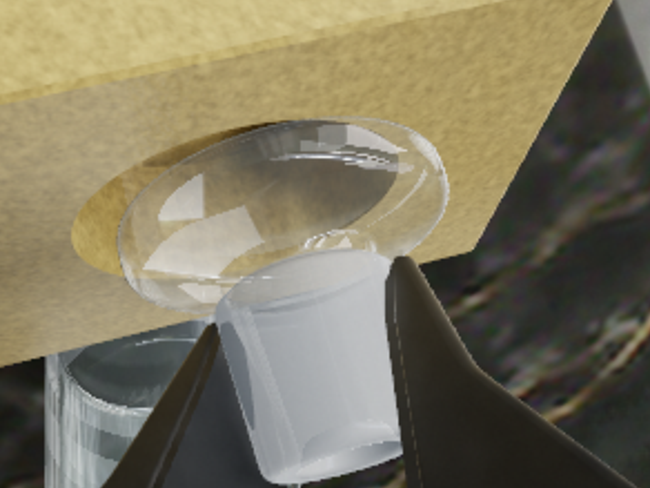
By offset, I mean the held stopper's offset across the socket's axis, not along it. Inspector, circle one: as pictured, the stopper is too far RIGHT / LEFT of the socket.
Right
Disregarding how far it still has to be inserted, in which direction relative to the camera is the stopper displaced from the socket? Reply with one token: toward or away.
toward
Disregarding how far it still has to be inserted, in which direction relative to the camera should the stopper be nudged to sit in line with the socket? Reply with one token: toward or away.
away
